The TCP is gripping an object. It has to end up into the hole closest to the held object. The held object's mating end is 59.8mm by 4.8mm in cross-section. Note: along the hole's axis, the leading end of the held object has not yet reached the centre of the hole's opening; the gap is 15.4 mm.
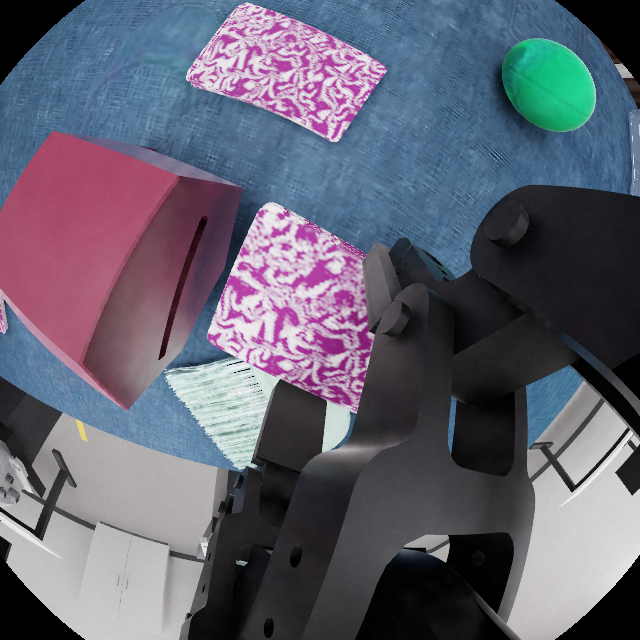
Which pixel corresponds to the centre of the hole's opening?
(177, 296)
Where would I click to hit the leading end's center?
(227, 279)
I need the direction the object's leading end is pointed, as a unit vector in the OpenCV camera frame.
[-0.87, -0.46, -0.19]
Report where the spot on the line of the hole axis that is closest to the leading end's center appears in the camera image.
(213, 316)
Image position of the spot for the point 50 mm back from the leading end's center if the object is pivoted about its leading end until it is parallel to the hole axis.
(360, 348)
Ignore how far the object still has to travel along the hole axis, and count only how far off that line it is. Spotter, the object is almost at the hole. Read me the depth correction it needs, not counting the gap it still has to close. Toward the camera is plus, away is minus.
-6.3 mm
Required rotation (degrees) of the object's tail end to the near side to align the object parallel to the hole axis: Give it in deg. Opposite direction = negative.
2.9
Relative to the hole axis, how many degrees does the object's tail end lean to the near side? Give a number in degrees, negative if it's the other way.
-2.9
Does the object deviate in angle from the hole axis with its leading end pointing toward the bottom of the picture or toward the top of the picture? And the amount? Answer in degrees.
up, 0.2°
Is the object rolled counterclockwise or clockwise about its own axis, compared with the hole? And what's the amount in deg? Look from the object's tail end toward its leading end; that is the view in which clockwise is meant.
counterclockwise, 11.6°
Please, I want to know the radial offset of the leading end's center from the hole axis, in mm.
14.7 mm
